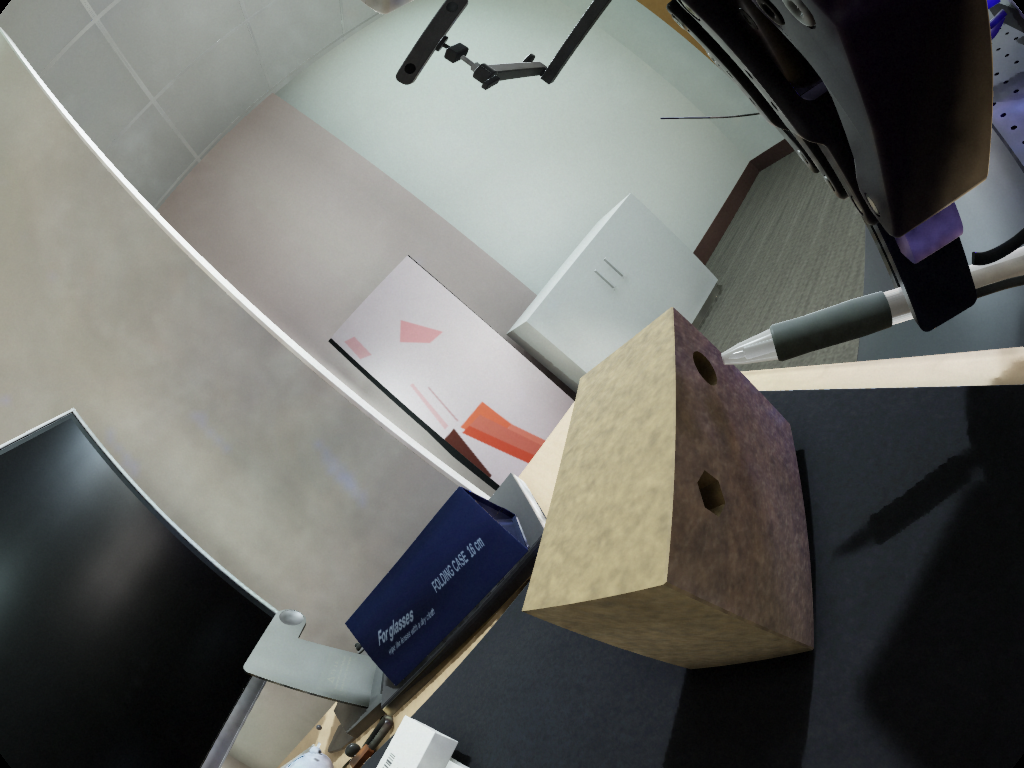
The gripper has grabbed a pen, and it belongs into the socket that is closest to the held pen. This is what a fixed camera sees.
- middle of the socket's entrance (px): [705, 368]
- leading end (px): [723, 359]
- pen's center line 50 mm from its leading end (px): [872, 314]
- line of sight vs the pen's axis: 82 degrees
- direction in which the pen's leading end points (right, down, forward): [-0.77, 0.25, 0.58]
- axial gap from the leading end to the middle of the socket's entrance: 0.0074 m
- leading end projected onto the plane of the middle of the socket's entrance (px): [705, 371]
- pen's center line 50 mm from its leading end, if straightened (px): [854, 265]
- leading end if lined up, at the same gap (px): [723, 356]
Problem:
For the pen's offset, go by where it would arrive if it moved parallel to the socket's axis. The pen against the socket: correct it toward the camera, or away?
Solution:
away
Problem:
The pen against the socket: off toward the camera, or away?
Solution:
toward the camera
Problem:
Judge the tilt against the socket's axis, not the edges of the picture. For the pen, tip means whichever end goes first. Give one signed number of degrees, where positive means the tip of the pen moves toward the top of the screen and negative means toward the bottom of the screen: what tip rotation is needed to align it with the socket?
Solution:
-17
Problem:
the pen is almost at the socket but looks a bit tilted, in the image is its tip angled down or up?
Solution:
its tip is angled up.
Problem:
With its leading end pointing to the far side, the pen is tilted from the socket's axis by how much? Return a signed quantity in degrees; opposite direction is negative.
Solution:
-11
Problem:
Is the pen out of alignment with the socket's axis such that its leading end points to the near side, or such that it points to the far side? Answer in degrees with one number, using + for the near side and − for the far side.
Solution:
11
